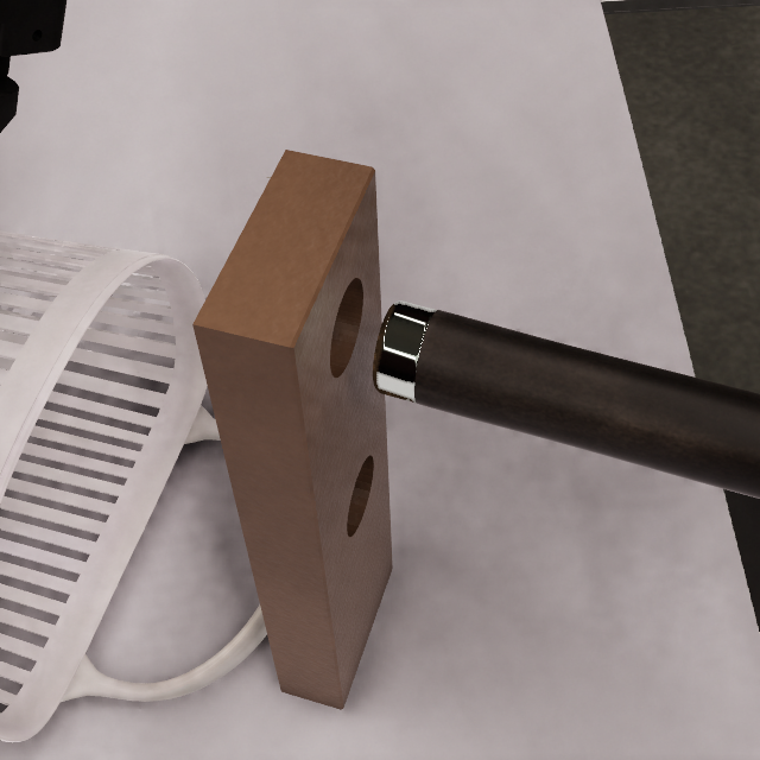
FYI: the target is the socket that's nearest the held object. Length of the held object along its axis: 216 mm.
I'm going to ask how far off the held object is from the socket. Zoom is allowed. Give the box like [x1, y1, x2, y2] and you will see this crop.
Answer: [240, 110, 700, 570]
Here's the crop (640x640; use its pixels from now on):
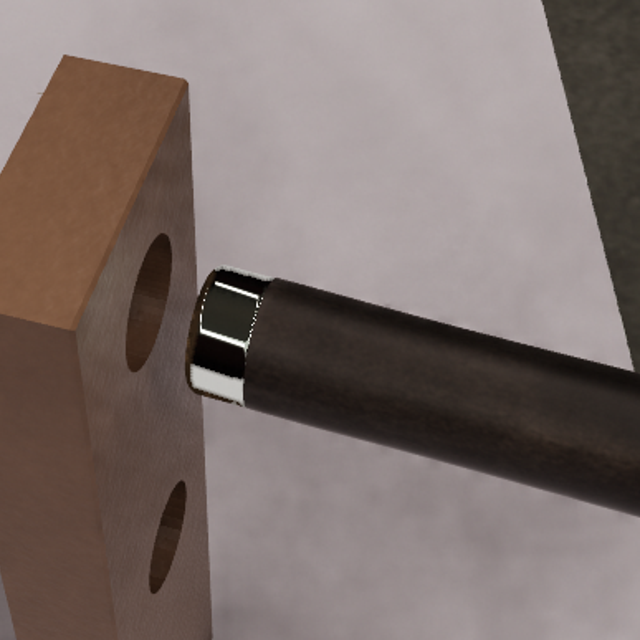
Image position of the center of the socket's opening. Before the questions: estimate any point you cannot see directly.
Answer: (149, 302)
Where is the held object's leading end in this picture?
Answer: (200, 327)
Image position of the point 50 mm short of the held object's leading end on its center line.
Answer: (551, 412)
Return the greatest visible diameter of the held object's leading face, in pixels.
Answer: 131 px
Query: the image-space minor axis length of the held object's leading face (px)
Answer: 26 px
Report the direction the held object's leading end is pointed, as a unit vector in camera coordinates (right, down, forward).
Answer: [-0.95, -0.24, 0.20]
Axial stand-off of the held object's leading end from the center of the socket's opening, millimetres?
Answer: 8.0 mm
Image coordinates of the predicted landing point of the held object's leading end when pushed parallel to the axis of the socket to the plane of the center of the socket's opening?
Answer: (147, 314)
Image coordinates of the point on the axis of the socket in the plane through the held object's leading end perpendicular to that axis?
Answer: (203, 315)
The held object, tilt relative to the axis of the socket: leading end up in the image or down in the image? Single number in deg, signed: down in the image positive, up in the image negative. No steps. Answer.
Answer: -0.6
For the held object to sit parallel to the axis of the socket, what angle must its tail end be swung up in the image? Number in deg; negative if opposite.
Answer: +0.6
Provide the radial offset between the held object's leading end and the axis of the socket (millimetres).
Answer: 1.8 mm
